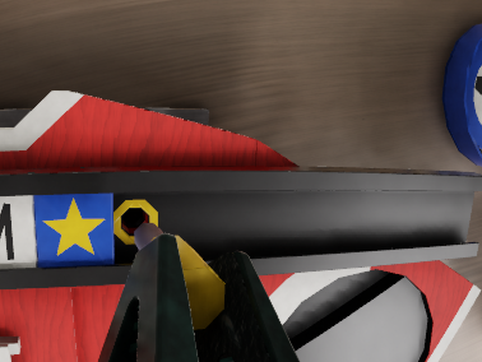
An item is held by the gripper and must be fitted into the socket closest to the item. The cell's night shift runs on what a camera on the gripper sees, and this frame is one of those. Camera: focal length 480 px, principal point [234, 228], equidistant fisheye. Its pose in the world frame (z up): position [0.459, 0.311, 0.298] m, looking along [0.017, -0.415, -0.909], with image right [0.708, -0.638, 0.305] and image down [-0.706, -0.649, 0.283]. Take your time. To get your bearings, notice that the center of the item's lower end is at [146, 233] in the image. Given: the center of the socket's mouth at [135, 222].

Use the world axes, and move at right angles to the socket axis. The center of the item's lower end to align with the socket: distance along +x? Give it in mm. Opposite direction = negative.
-3.1
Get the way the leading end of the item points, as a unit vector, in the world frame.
[-0.05, 0.03, -1.00]
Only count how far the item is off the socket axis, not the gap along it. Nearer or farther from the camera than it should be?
nearer
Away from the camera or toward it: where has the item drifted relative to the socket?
Toward it
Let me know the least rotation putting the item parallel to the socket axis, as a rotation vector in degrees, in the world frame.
[-2, -3, 0]
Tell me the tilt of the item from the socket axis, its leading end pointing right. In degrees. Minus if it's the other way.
-3
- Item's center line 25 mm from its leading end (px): [162, 257]
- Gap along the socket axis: 27.6 mm
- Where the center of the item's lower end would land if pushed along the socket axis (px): [136, 212]
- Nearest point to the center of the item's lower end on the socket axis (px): [144, 244]
